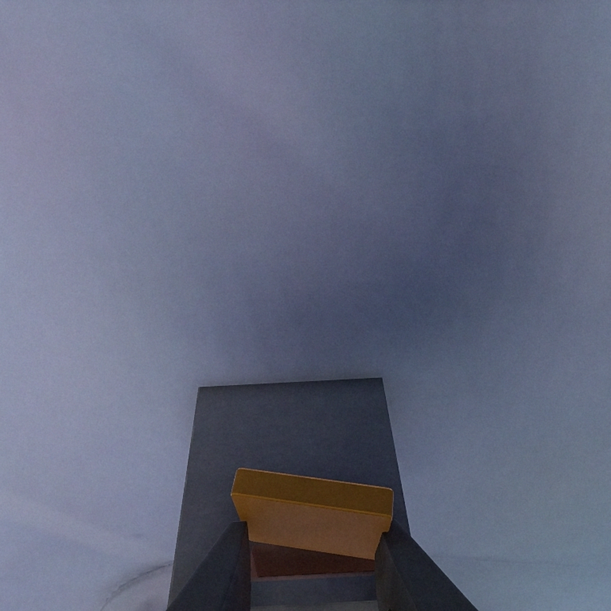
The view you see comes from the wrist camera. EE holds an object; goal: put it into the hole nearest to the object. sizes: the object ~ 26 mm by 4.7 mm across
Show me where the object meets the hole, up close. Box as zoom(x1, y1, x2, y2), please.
zoom(200, 381, 430, 611)
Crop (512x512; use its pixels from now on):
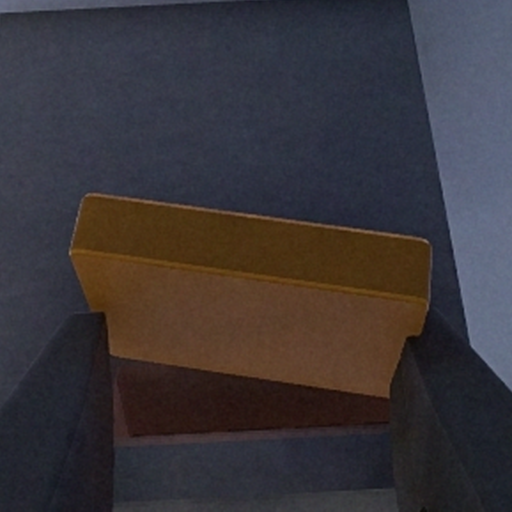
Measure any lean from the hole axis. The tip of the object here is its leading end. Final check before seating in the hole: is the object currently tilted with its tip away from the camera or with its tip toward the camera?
It is tilted with its tip 10.6° away from the camera.
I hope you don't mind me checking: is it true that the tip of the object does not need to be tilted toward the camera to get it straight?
No
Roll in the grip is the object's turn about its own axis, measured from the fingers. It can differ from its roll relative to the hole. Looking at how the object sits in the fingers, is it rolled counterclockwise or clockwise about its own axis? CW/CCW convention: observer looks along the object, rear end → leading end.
clockwise
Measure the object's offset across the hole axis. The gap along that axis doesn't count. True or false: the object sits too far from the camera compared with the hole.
False
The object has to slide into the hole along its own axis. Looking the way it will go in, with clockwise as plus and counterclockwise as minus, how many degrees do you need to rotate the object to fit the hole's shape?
-11.0°
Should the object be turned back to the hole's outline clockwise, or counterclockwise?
counterclockwise
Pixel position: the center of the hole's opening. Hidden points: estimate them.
(259, 393)
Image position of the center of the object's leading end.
(256, 350)
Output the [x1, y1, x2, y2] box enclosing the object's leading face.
[106, 302, 406, 401]
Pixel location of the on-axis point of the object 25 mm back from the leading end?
(250, 249)
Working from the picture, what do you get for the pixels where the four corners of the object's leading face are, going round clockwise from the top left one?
(117, 302), (406, 344), (402, 401), (106, 356)
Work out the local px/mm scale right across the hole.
10.3
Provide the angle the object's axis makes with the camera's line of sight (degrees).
15.6°
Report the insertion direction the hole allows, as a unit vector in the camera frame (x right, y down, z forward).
[0.04, 0.75, 0.66]
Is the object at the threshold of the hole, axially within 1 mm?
no
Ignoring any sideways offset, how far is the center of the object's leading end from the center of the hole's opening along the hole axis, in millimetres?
13.6 mm
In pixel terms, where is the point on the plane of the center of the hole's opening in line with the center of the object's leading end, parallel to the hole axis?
(260, 418)
